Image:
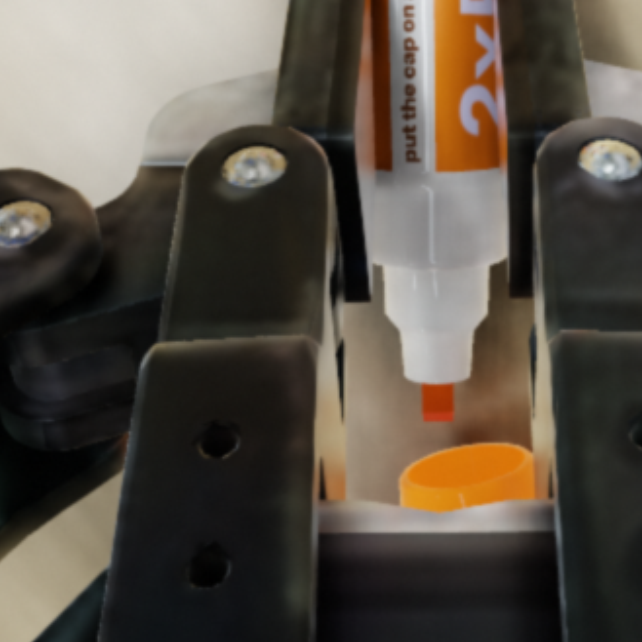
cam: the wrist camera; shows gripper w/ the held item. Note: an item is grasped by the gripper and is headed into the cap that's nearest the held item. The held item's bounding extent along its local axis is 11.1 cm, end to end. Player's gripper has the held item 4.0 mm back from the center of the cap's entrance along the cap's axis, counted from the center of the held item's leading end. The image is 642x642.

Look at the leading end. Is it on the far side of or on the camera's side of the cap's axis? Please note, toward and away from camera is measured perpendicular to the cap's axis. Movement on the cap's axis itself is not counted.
Far side
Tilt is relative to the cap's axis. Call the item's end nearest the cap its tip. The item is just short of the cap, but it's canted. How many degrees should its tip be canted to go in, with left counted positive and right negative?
-9°
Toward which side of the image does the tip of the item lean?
Left
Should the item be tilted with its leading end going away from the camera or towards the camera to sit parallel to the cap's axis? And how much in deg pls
1 deg towards
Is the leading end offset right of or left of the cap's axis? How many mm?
2 mm left
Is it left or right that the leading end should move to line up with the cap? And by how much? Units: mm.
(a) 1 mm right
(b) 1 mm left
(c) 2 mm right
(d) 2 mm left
c
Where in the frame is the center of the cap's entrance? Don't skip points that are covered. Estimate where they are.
(466, 466)
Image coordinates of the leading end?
(437, 425)
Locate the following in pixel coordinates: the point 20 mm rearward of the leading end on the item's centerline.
(435, 247)
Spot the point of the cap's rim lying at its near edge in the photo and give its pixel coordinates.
(470, 485)
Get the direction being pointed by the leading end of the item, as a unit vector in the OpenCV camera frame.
[0.01, 1.00, 0.07]
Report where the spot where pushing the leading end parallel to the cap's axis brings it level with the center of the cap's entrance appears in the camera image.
(444, 460)
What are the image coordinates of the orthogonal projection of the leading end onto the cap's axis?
(460, 430)
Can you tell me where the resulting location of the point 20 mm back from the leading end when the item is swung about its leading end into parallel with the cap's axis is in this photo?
(406, 249)
